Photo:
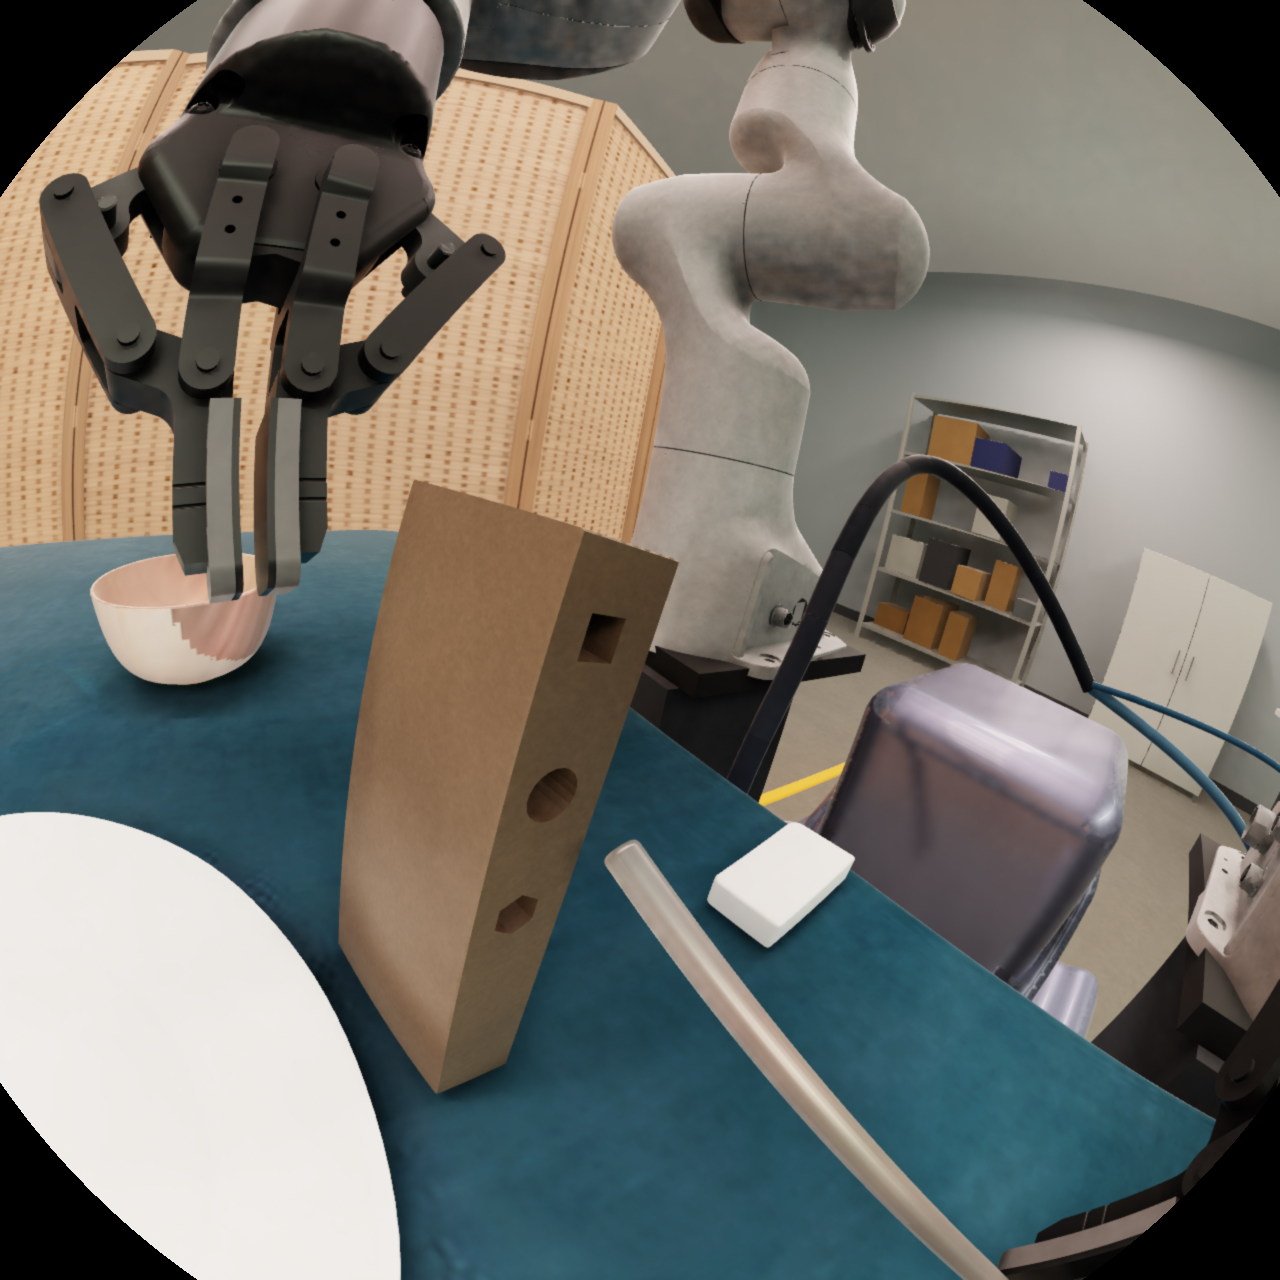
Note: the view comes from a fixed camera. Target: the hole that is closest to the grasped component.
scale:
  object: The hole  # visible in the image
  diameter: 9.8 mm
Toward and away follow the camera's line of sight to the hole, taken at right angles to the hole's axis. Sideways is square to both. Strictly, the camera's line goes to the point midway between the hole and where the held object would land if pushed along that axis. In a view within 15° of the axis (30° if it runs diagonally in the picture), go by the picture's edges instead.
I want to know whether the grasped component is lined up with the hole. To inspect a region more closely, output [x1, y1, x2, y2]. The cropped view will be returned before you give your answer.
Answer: [450, 700, 850, 1100]
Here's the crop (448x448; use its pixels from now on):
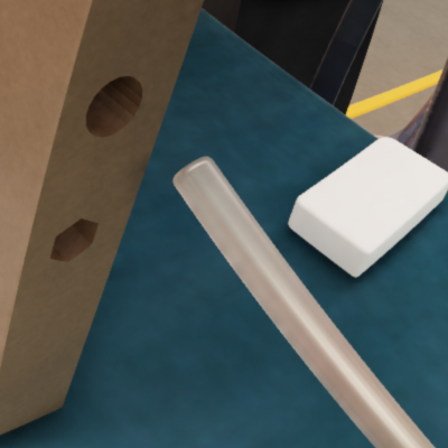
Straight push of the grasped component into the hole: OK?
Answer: Not yet. Swing the grasped component's rear end 18° up in the image and 19° towards the camera, pivoting on its leading end. Move the grasped component 2.4 mm towards the camera. Then slide it straight in.
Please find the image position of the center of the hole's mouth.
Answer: [114, 107]
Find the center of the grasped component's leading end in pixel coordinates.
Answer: [189, 166]
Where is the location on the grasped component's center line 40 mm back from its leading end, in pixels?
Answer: [372, 408]
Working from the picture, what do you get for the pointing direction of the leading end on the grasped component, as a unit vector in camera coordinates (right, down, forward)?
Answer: [-0.56, -0.72, 0.41]
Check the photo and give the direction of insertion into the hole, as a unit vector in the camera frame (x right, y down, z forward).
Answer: [-0.72, -0.34, 0.61]
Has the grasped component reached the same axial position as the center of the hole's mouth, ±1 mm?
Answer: No
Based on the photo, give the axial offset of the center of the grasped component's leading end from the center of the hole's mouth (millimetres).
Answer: 13.2 mm
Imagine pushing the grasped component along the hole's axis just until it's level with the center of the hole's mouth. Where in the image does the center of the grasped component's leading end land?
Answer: [123, 113]
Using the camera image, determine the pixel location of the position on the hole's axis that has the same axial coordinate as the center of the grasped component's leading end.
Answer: [181, 161]
